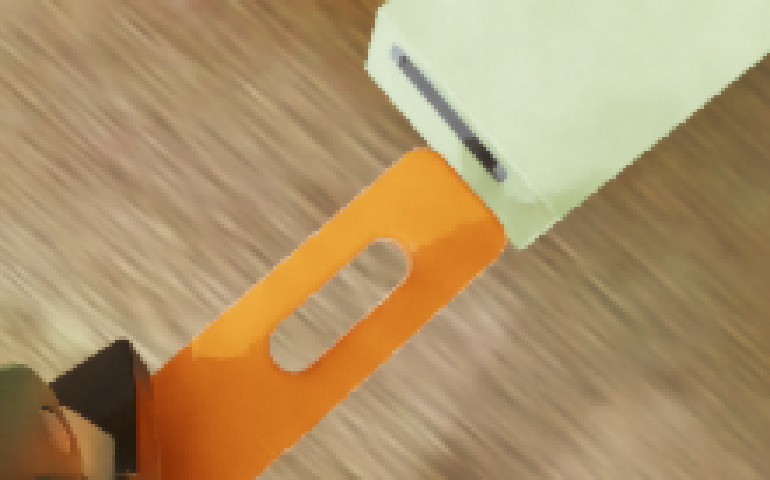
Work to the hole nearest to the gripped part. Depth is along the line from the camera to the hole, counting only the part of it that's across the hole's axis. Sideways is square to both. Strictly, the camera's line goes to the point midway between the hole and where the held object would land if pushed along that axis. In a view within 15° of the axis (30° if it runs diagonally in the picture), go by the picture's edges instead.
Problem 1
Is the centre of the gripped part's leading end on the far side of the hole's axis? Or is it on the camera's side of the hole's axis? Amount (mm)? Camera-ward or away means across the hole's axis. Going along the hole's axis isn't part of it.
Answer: 2.6 mm to the camera's side

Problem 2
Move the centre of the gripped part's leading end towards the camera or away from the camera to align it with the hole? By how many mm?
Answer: 2.6 mm away

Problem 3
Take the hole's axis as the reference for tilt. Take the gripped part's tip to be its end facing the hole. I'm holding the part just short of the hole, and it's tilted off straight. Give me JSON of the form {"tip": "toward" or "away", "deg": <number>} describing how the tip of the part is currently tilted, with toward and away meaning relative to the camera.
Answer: {"tip": "away", "deg": 5}

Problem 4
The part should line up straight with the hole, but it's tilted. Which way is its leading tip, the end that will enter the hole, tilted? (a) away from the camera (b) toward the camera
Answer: a

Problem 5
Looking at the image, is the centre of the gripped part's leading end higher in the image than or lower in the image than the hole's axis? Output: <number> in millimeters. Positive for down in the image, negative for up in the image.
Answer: 11.1

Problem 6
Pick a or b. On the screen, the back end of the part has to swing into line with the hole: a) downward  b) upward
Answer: b

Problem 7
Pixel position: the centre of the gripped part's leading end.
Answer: x=468, y=188

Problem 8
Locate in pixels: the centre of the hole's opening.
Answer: x=446, y=112

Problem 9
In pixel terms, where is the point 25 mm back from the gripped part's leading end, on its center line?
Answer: x=350, y=295

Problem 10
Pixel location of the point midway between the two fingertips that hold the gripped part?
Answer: x=124, y=449

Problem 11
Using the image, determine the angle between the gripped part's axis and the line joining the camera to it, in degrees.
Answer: 72

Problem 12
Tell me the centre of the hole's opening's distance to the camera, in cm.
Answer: 20.2 cm

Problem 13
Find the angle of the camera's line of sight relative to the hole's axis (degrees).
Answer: 75

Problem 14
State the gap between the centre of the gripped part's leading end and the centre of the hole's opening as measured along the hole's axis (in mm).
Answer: 5.6

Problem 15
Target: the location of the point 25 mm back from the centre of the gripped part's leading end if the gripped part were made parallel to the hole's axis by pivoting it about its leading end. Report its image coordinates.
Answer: x=341, y=288

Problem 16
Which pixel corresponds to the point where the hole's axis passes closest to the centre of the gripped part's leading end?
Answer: x=419, y=133

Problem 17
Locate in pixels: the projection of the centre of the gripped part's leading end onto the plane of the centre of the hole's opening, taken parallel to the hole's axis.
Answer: x=496, y=166
